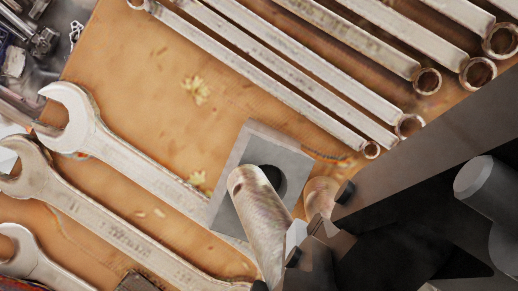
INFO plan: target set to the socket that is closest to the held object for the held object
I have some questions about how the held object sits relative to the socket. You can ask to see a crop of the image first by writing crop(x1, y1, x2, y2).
crop(150, 111, 330, 291)
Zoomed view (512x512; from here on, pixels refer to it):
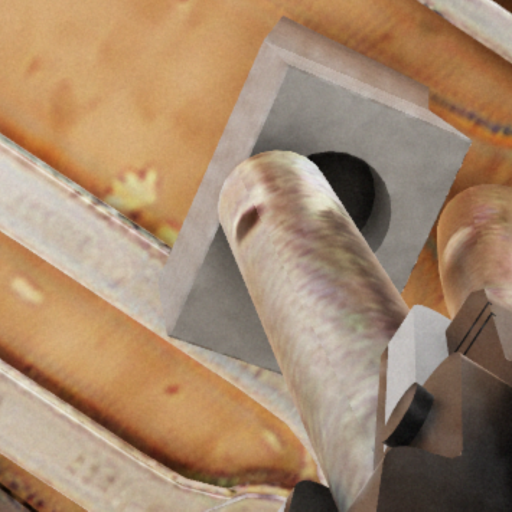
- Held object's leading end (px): [274, 203]
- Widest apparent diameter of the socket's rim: 132 px
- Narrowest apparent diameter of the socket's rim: 122 px
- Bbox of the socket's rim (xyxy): [262, 151, 391, 277]
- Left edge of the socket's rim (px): [262, 218]
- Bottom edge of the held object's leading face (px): [273, 255]
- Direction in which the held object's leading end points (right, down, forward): [-0.22, -0.29, 0.93]
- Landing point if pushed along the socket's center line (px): [269, 195]
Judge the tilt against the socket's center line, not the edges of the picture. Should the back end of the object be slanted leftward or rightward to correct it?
It should be slanted leftward.
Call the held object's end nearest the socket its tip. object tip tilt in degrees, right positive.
-1.9
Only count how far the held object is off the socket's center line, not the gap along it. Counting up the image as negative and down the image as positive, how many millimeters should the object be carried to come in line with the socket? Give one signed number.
+4.3 mm
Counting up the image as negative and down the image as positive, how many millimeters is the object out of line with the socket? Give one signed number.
-4.3 mm
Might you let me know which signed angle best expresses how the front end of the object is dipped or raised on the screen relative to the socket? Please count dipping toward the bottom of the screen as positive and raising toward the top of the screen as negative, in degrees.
-5.5°
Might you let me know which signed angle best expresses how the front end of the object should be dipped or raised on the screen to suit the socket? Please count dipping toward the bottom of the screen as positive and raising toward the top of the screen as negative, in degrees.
+5.5°
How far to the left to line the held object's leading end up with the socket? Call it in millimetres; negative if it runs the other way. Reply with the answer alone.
-10.6
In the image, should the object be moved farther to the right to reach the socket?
Yes
